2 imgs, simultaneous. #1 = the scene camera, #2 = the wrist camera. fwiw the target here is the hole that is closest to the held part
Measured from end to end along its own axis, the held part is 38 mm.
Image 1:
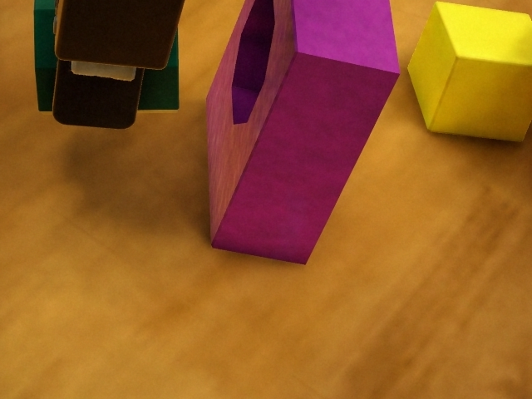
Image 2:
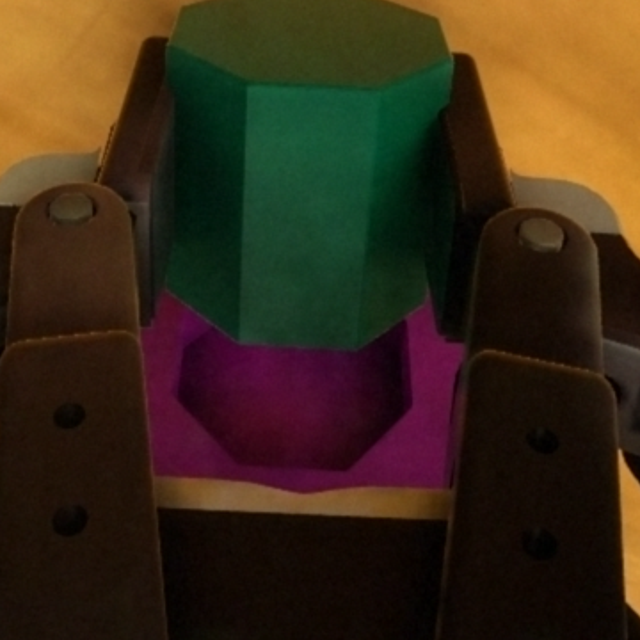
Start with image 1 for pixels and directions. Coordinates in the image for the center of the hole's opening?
(252, 56)
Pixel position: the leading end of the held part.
(177, 42)
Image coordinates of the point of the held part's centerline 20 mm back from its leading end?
(104, 43)
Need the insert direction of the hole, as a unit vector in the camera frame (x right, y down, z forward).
[0.95, 0.18, 0.25]
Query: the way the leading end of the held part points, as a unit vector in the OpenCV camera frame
[1.00, -0.02, 0.05]
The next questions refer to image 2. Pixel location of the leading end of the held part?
(298, 268)
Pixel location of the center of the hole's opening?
(294, 356)
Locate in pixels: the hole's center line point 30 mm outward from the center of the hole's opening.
(304, 231)
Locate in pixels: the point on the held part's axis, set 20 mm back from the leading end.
(305, 148)
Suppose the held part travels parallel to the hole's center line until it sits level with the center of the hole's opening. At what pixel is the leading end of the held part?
(292, 354)
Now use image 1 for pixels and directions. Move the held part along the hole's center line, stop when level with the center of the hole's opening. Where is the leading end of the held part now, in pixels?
(251, 58)
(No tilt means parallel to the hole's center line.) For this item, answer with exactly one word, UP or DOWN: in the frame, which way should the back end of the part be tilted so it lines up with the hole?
UP
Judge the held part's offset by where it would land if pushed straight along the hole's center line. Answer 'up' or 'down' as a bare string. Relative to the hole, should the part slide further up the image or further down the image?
up
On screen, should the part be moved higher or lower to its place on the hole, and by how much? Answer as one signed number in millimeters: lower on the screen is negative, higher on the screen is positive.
+0.7 mm
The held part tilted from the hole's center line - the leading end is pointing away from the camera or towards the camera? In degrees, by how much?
10.5° towards
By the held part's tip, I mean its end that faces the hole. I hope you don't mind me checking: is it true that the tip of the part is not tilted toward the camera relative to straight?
No
